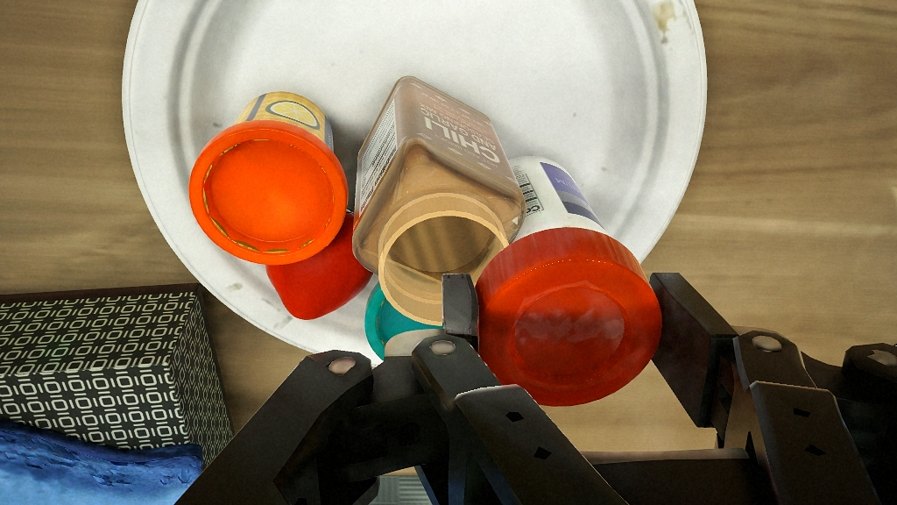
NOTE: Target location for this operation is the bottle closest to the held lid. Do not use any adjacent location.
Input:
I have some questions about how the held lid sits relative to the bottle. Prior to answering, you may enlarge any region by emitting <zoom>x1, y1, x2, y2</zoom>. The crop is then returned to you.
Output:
<zoom>240, 35, 710, 505</zoom>
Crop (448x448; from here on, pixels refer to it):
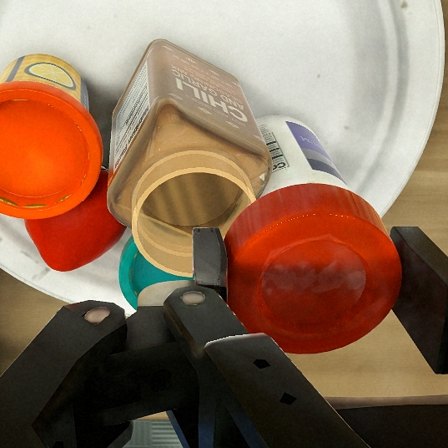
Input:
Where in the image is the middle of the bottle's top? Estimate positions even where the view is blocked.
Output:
(196, 225)
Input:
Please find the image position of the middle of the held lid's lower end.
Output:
(303, 256)
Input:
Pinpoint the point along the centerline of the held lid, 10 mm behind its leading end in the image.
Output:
(311, 279)
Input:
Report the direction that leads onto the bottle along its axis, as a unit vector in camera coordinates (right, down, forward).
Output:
[-0.10, -0.50, 0.86]
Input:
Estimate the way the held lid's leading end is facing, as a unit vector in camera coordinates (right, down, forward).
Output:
[-0.04, -0.49, 0.87]
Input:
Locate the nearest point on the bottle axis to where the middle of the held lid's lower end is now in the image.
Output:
(203, 264)
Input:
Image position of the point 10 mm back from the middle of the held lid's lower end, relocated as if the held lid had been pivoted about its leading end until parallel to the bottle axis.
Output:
(313, 279)
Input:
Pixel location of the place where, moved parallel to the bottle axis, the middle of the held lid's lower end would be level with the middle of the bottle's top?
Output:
(287, 218)
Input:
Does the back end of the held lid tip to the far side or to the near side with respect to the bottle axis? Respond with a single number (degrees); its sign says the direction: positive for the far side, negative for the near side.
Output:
-1
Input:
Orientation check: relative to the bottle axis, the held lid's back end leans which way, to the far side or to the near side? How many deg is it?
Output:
near side, 1°
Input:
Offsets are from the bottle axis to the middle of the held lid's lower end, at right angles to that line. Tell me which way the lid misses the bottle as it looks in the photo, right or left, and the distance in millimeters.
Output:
Right, 26 millimeters
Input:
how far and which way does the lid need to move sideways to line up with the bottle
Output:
26 mm left
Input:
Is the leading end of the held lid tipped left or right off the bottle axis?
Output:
right
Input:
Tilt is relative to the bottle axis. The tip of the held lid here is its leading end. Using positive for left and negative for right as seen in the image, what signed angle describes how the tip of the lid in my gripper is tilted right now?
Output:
-3°
